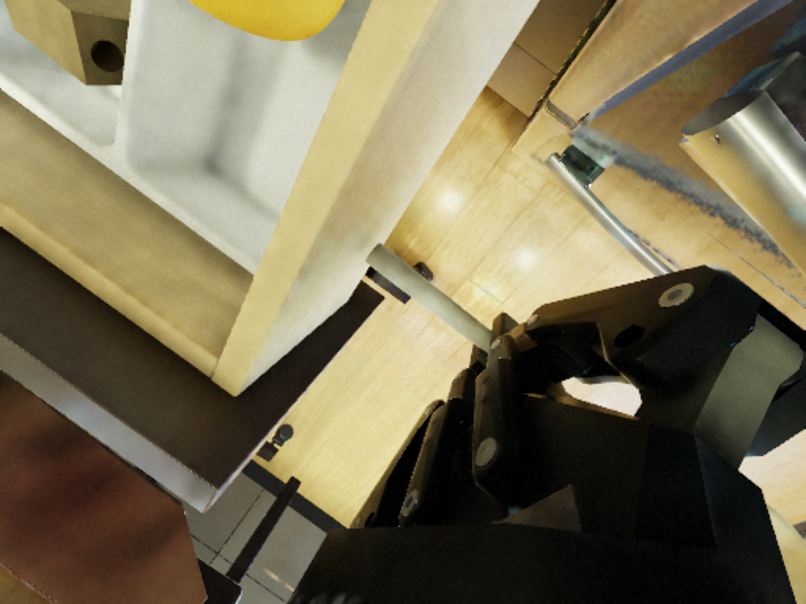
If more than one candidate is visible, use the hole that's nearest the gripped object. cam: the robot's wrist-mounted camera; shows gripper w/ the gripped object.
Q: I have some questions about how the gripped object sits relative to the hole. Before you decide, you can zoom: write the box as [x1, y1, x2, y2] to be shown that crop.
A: [20, 0, 460, 440]
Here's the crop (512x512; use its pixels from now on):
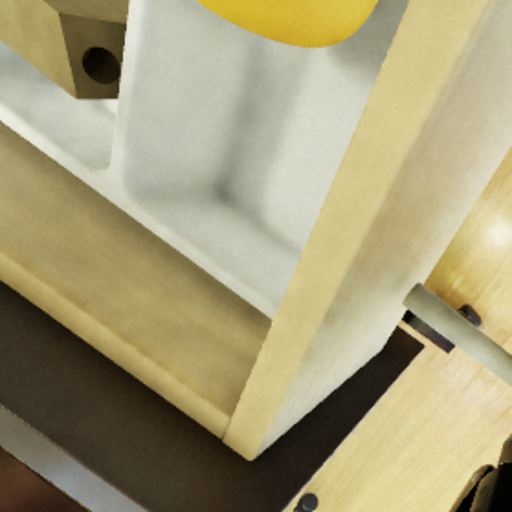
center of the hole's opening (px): [101, 66]
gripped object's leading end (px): [409, 292]
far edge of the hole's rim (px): [117, 78]
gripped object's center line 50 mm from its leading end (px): [511, 371]
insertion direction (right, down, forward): [-0.79, -0.62, -0.03]
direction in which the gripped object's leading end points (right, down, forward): [-0.79, -0.61, -0.10]
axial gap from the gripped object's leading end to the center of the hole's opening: 138 mm
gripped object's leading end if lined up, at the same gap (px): [401, 301]
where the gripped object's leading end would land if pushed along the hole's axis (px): [113, 59]

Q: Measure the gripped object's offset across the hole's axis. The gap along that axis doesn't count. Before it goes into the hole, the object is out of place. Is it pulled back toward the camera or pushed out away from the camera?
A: Pushed out

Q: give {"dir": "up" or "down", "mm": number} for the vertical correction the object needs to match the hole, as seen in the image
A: {"dir": "down", "mm": 5}

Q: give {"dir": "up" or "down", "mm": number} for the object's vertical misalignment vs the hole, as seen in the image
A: {"dir": "up", "mm": 5}

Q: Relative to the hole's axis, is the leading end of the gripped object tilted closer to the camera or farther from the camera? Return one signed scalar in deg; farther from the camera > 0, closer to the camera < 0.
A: -4

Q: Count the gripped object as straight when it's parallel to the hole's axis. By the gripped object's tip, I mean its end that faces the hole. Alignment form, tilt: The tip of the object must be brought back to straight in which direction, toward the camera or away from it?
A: The tip must be brought back 4° away from the camera.
